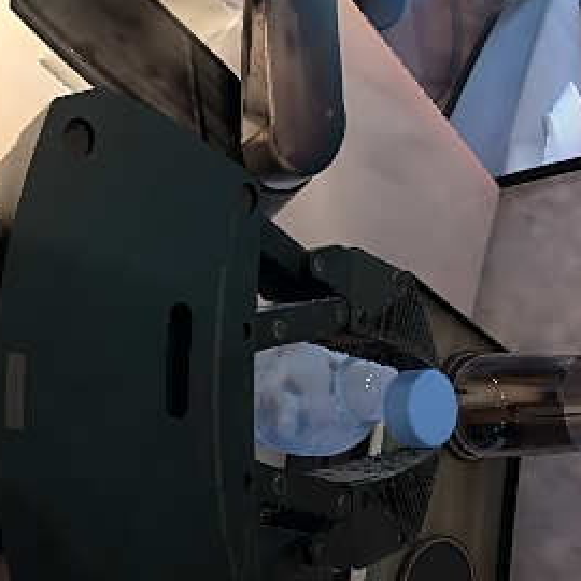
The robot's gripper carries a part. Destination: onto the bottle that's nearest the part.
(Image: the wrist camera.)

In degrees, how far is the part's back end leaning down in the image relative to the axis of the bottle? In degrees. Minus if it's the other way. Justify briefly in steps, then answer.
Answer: Leading end at (409, 408)
10 mm back along its center line: (427, 408)
If it were straight, that would be at (427, 408)
The difference has a component of 0.1 px down in the image
At about 2.57 px/mm, that's 0.1 / 2.57 = 0.0 mm
Its back end leans asin(0.0 / 10) = 0° that way
Answer: 0
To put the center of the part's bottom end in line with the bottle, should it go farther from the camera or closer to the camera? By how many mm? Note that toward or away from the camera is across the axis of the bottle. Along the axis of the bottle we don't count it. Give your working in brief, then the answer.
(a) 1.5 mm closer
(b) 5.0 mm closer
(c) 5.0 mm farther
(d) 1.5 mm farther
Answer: Leading end at (409, 408), bottle at (380, 388)
Gap along the axis ≈ 11.2 mm
Pushed straight on, it lands at (390, 408)
Its miss has a component of 8.5 px farther from the camera
Scale that way ≈ 1.7 px/mm
Offset = 8.5 / 1.7 = 5.0 mm
Answer: b
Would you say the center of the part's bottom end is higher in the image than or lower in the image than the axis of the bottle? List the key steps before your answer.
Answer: Leading end at (409, 408), bottle at (380, 388)
Gap along the axis ≈ 11.2 mm
Pushed straight on, it lands at (390, 408)
Its miss has a component of 20.2 px down in the image
Scale that way ≈ 2.45 px/mm
Offset = 20.2 / 2.45 = 8.2 mm
Answer: lower
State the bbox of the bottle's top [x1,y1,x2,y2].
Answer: [358, 357, 401, 420]
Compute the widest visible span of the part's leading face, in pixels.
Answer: 76
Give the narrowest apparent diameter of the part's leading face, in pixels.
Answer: 50
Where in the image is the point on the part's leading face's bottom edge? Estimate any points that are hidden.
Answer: (411, 446)
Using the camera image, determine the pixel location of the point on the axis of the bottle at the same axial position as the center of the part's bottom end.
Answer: (399, 388)
